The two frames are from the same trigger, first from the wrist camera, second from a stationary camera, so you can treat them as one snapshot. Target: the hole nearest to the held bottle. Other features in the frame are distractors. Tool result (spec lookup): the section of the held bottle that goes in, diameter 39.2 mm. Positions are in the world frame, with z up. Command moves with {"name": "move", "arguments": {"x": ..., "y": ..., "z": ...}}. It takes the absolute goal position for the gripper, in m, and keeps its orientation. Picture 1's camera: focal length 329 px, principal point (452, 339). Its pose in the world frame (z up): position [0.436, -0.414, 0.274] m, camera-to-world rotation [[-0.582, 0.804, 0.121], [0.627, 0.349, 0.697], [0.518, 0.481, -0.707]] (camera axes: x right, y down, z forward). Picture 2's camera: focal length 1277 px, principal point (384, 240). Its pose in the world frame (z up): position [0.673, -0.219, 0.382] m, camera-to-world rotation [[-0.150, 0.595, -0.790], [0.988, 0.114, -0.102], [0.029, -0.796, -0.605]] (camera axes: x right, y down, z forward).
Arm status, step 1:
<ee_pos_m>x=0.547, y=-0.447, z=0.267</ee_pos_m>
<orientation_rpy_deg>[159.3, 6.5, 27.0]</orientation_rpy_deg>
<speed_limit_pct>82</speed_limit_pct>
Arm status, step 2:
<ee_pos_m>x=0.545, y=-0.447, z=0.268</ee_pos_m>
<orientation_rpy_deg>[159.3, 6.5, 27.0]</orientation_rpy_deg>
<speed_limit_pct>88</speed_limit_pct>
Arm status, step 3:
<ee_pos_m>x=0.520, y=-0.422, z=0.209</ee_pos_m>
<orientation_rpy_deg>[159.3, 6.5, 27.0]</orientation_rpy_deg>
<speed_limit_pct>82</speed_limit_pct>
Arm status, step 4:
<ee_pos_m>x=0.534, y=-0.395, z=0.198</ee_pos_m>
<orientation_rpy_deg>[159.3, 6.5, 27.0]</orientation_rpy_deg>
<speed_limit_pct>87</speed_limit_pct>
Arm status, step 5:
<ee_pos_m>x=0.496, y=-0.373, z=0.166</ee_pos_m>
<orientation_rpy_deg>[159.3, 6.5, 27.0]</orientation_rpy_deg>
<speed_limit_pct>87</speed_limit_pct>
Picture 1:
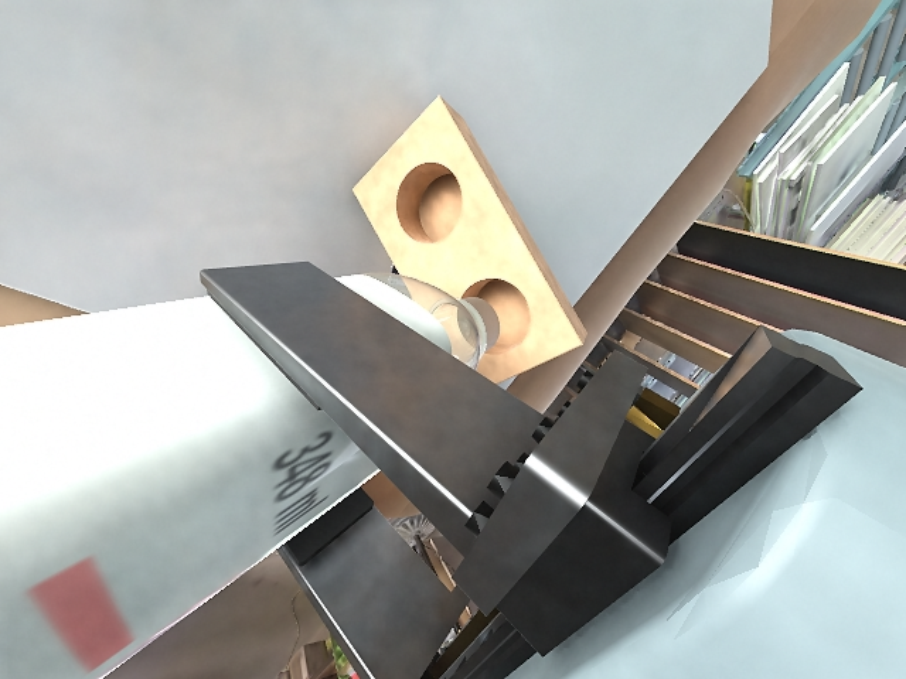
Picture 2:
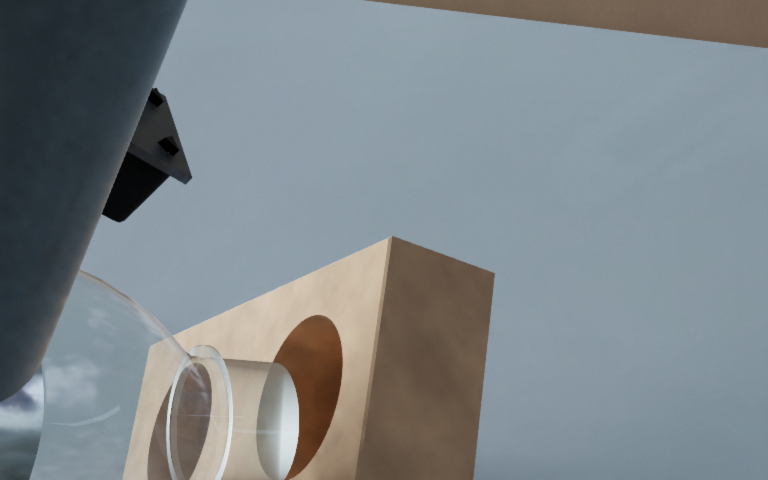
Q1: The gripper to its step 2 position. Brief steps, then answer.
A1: Now at x=0.496, y=-0.373, z=0.166
Move by x=0.049, y=-0.074, z=0.102
x: 0.496 + 0.049 = 0.545
y: -0.373 - 0.074 = -0.447
z: 0.166 + 0.102 = 0.268
Final answer: {"name": "move", "arguments": {"x": 0.545, "y": -0.447, "z": 0.268}}

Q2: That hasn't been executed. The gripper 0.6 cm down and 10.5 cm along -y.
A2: {"name": "move", "arguments": {"x": 0.496, "y": -0.478, "z": 0.160}}

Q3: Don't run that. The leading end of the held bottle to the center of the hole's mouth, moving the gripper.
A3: {"name": "move", "arguments": {"x": 0.487, "y": -0.368, "z": 0.168}}

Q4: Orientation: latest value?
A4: [159.3, 6.5, 27.0]
